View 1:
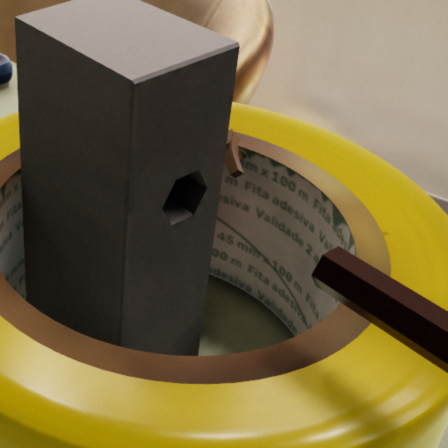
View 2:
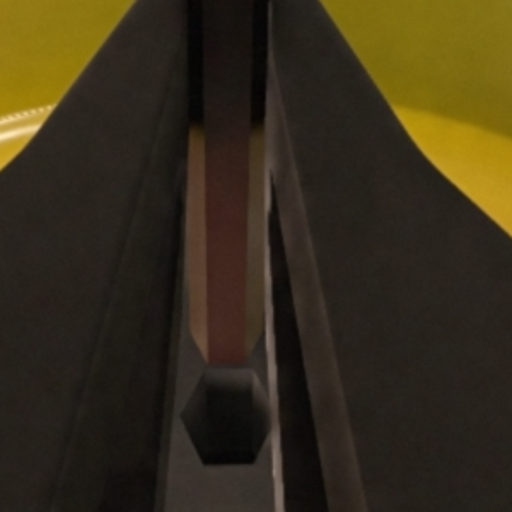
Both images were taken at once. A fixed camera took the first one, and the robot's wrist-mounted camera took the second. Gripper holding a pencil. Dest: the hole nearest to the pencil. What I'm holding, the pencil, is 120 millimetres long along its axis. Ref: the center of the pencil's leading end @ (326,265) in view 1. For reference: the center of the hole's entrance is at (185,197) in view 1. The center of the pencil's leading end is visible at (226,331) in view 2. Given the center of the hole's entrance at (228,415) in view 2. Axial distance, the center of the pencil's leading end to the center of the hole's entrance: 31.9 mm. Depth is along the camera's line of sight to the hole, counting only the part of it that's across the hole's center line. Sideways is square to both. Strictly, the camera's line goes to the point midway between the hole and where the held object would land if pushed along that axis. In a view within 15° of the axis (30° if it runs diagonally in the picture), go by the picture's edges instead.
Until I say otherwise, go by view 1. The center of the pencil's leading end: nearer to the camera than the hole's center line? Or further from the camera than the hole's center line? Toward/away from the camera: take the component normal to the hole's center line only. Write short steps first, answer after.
View 1: leading end at (326,265), hole at (185,197)
View 2: leading end at (226,331), hole at (228,415)
Let g be the gap along the axis, d the offset away from view 1's camera, and s the offset downward in view 1
s ≈ -3.6 mm
In view 1 it looks 24.6 mm out along the axis: 0.83 g + 0.56 d + 0.01 s = 24.6
In view 2 it looks -0.1 mm across the axis (right is positive): -0.71 d + 0.71 s = -0.1
Solving: g = 32.0 mm, d = -3.5 mm
So: Nearer

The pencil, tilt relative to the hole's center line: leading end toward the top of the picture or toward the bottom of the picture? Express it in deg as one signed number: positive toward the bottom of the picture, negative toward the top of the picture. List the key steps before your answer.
Leading end at (326,265)
10 mm back along its center line: (381,300)
If it were straight, that would be at (381,301)
The difference has a component of 0.2 px toward the top of the picture
At about 6.59 px/mm, that's 0.2 / 6.59 = 0.0 mm
Its tail end leans asin(0.0 / 10) = 0° that way
So: 0

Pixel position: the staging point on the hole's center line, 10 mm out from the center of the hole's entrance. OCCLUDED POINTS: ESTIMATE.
(222,223)

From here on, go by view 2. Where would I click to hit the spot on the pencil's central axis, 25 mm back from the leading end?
(227,207)

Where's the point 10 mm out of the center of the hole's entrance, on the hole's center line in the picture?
(227,378)

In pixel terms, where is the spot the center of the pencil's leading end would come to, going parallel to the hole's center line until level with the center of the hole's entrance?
(229,460)

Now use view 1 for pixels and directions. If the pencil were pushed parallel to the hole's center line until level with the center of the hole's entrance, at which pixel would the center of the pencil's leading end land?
(186,177)
